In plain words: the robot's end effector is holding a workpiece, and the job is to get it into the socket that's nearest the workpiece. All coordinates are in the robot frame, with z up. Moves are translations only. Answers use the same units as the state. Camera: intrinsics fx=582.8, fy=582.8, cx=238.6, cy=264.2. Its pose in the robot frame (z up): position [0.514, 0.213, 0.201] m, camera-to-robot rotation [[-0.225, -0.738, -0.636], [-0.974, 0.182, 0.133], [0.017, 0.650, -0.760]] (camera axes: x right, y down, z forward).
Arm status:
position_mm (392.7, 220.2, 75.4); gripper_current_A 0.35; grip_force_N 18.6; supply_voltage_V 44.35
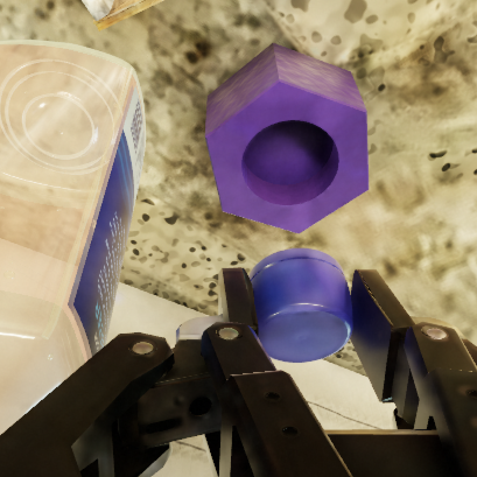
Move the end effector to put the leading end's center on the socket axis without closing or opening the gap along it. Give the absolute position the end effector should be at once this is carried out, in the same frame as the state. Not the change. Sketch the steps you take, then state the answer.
Now at (392.7, 220.2, 75.4)
Move by (18.4, -4.7, 0.0)
x: 392.7 + 18.4 = 411.1
y: 220.2 - 4.7 = 215.5
z: 75.4 + 0.0 = 75.4
So: (411.1, 215.5, 75.4)
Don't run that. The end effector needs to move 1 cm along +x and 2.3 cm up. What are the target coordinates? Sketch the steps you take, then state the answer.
Now at (392.7, 220.2, 75.4)
Move by (10.0, 0.0, 23.0)
x: 392.7 + 10.0 = 402.7
y: 220.2 + 0.0 = 220.2
z: 75.4 + 23.0 = 98.4
So: (402.7, 220.2, 98.4)
